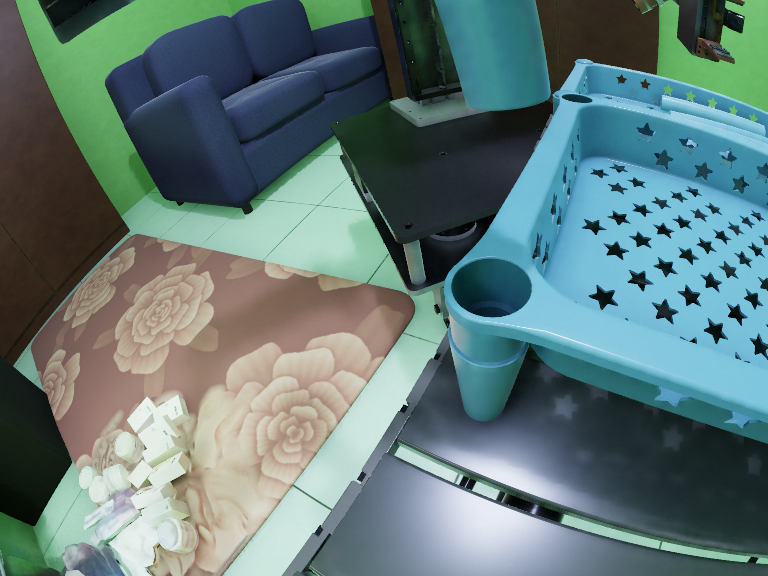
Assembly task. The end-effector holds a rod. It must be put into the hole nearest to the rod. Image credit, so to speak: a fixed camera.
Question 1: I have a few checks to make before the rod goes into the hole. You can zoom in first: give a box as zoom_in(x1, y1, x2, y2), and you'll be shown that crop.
zoom_in(310, 0, 710, 400)
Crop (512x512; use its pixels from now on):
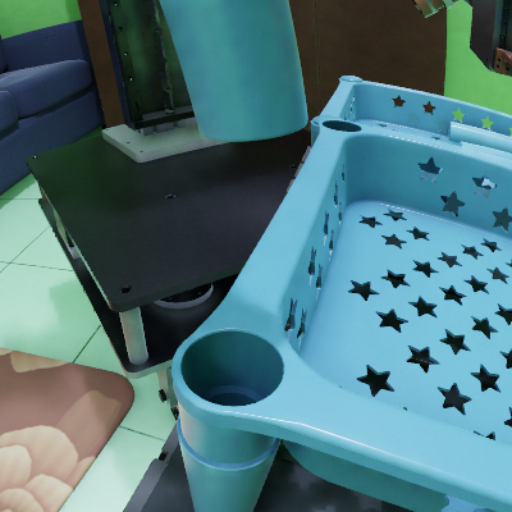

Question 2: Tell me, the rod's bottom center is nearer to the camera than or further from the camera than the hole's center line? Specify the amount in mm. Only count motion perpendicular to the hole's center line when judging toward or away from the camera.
further, 14.0 mm

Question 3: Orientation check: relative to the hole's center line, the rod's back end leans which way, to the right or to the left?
left

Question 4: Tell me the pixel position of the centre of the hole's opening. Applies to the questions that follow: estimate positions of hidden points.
(232, 364)

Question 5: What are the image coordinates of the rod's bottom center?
(254, 129)

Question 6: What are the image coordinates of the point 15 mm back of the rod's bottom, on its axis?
(234, 38)

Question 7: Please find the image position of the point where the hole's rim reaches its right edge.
(284, 367)

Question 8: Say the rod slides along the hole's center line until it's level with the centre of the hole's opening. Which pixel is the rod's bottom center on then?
(255, 315)
